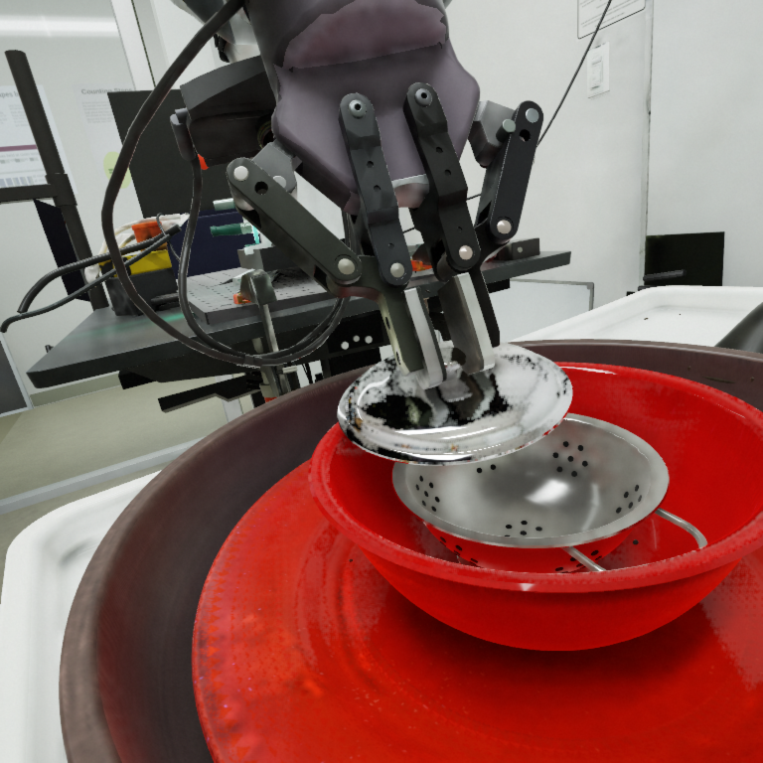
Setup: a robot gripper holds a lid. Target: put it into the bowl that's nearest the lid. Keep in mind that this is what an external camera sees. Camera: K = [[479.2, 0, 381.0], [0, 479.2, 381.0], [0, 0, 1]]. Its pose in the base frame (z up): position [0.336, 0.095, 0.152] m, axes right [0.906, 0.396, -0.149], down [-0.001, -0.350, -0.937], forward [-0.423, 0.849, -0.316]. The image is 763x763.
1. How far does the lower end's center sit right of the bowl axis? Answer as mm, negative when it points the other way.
-26.5

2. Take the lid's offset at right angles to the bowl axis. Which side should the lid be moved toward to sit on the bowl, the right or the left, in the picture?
right

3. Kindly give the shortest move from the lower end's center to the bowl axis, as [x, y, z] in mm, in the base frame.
[30.7, -13.6, 0.0]

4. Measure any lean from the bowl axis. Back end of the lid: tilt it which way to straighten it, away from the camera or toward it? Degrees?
Away from the camera, 9°

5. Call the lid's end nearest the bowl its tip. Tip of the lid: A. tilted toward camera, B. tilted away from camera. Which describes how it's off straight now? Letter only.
B

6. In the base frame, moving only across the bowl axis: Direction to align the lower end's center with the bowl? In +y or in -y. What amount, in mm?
-y, 13.6 mm

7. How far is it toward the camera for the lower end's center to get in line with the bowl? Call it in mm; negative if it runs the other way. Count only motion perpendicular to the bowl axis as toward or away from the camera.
20.7

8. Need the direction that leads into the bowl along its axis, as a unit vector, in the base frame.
[0.00, 0.00, -1.00]

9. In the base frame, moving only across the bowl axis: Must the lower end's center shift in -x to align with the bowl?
no

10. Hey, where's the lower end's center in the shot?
(450, 394)

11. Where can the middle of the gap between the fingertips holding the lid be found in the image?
(455, 375)

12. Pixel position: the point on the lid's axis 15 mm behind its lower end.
(446, 362)

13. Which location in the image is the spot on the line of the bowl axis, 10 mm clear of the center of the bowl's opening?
(519, 405)

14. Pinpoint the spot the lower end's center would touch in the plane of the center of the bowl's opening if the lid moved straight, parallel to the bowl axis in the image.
(452, 413)
